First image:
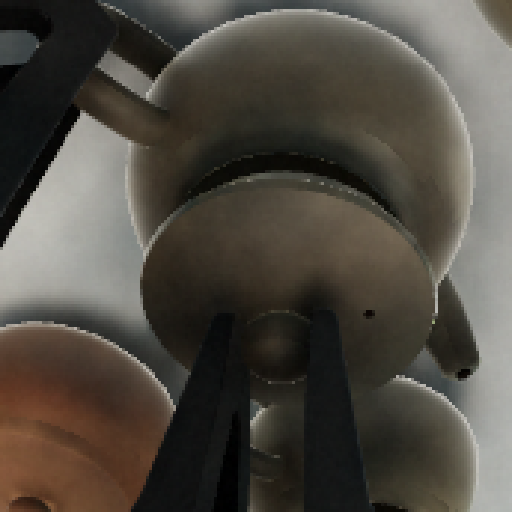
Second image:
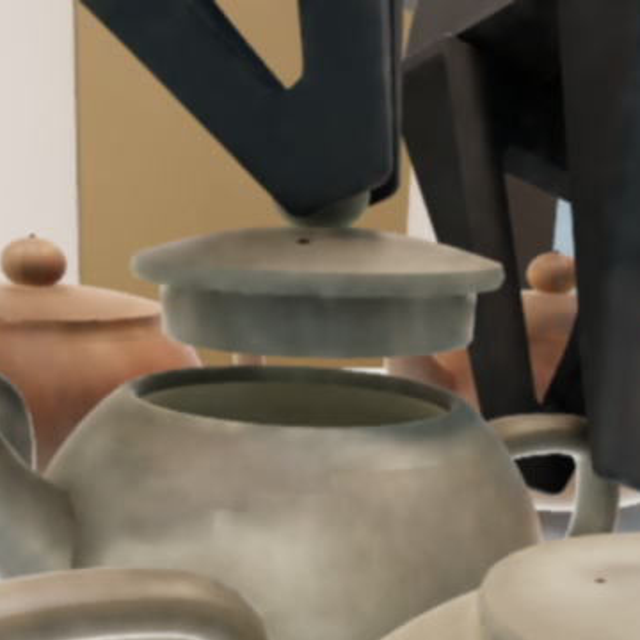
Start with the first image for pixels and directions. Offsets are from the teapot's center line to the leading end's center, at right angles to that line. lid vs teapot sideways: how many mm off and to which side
1.0 mm, right
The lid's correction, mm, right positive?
-1.0 mm
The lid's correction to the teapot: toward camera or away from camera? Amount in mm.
Away from camera, 3.9 mm.
